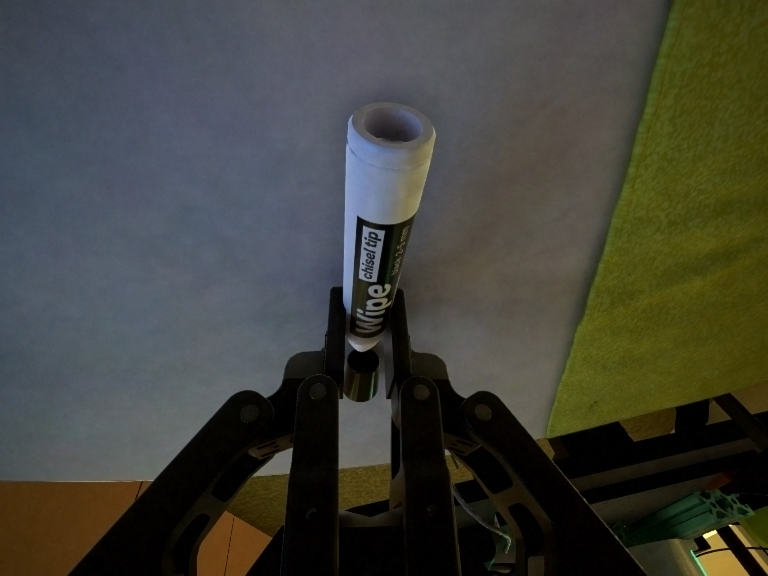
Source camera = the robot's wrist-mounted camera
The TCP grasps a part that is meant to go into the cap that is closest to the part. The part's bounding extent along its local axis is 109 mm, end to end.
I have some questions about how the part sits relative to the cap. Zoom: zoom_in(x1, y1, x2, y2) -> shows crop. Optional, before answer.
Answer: zoom_in(270, 230, 430, 390)
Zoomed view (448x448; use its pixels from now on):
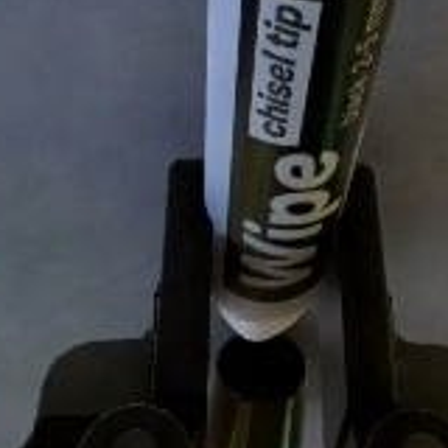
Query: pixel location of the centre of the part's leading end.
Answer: (257, 318)
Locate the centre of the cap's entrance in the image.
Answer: (261, 364)
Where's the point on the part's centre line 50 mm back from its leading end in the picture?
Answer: (280, 154)
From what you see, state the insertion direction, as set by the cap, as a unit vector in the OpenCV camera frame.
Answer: [-0.13, 0.77, 0.63]
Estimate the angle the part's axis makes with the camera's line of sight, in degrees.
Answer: 24°
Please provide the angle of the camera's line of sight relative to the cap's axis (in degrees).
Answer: 38°
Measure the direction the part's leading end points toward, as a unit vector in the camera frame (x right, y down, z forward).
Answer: [-0.11, 0.55, 0.83]
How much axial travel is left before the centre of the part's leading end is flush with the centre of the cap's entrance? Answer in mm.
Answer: 12.4 mm
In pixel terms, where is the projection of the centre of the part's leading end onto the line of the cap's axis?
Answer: (268, 318)
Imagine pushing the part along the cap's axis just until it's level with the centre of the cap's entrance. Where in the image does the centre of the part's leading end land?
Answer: (251, 364)
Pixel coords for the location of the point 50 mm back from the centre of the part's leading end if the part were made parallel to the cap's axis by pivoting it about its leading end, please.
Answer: (288, 74)
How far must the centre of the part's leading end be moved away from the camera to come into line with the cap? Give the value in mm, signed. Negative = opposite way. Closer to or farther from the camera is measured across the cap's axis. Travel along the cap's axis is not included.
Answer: +0.4
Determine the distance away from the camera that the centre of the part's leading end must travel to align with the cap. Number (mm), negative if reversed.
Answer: +0.4
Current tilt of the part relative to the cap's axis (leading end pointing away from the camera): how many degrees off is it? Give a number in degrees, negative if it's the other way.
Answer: +17
